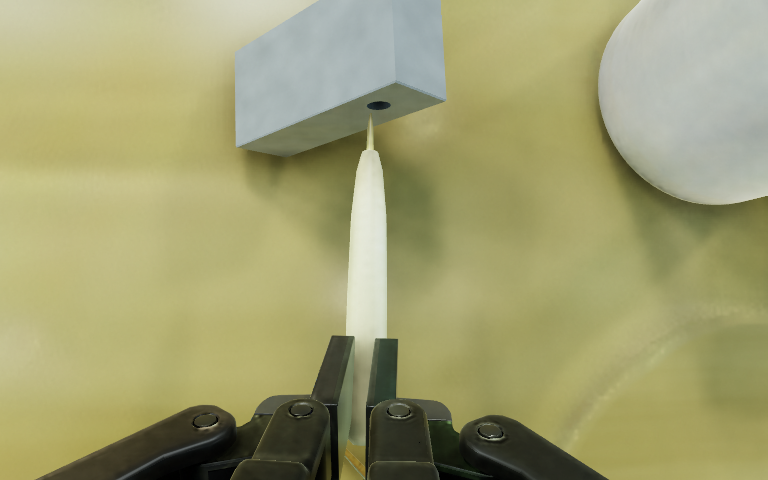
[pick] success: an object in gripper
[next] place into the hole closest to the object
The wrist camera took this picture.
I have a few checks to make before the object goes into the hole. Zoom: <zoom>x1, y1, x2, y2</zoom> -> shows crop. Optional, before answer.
<zoom>300, 80, 430, 210</zoom>
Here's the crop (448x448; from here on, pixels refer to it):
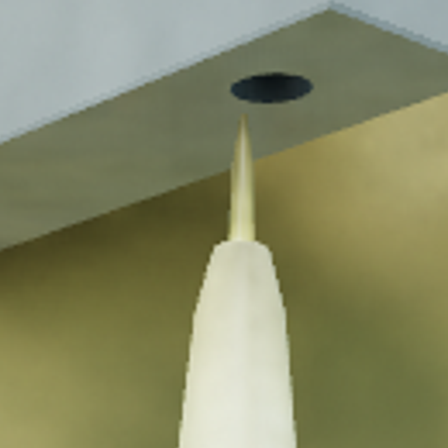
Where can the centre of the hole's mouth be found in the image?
(271, 88)
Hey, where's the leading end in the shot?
(243, 115)
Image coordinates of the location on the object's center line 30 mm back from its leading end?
(237, 404)
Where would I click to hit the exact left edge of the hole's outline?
(229, 90)
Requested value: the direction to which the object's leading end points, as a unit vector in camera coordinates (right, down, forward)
[0.01, -0.96, 0.30]
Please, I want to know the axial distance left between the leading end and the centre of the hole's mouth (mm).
3.9 mm
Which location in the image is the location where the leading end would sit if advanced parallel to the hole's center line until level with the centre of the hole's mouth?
(242, 76)
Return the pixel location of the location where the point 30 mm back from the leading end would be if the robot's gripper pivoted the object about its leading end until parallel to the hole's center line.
(256, 420)
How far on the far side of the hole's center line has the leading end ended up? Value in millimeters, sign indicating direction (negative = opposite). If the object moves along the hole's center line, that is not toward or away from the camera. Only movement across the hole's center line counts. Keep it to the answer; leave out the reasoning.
-3.7
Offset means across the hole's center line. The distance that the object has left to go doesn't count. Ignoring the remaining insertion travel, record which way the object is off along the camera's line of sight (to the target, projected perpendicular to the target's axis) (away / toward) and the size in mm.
Toward, 3.7 mm
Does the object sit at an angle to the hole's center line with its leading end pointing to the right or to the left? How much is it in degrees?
Right, 3°
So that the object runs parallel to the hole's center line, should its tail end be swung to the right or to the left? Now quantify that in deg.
Right, 3°
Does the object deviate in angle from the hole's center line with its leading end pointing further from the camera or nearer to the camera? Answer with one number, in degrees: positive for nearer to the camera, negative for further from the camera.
-10
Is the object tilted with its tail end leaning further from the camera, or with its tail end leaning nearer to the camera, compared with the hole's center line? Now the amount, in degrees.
Nearer, 10°
